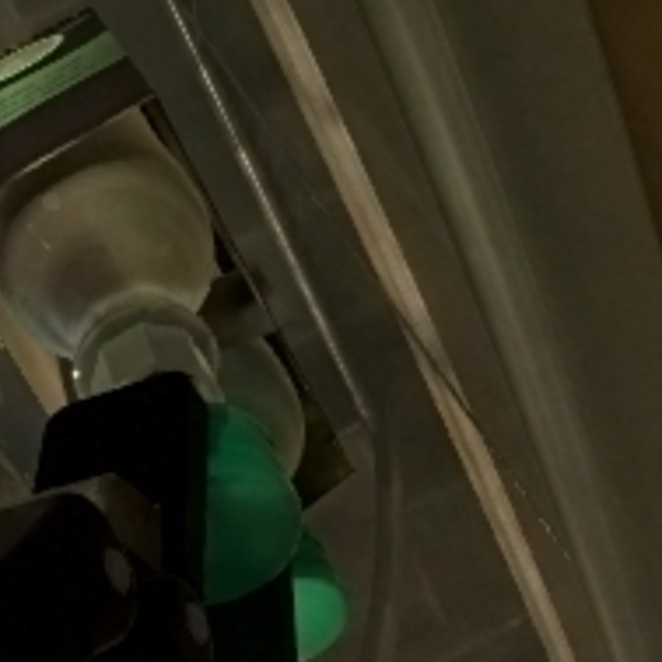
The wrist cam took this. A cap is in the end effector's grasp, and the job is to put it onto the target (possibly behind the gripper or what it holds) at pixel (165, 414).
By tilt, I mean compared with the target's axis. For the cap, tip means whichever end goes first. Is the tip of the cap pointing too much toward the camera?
Yes

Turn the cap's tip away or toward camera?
away

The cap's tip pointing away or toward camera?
toward

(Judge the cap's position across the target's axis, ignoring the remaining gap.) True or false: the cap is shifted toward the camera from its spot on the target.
True

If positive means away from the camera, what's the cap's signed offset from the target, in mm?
-4.8 mm
